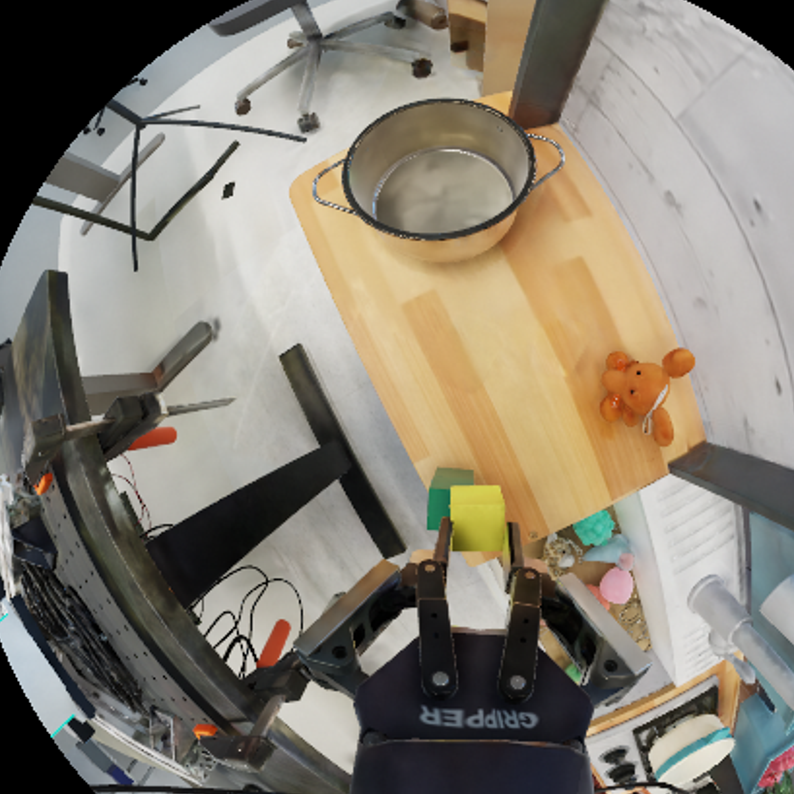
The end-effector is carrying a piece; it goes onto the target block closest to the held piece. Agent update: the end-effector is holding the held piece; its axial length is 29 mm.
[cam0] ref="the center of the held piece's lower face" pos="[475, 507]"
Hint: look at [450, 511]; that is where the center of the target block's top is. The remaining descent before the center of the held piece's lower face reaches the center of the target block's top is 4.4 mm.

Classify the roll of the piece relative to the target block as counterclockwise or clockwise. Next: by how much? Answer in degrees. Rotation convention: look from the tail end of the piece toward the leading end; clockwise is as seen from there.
Counterclockwise, 5°
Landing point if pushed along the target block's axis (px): [475, 504]
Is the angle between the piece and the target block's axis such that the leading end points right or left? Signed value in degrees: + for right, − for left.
-2
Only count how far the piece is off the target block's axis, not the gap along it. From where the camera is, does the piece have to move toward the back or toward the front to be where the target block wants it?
back
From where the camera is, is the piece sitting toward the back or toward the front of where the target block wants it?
front
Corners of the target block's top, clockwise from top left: [428, 487], [475, 491], [471, 534], [426, 530]
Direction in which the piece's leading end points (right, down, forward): [-0.03, -0.27, 0.96]
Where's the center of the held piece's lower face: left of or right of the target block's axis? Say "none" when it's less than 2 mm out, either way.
Right
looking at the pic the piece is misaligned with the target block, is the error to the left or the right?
to the right
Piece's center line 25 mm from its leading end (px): [477, 525]
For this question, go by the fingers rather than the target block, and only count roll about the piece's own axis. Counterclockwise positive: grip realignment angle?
-6°
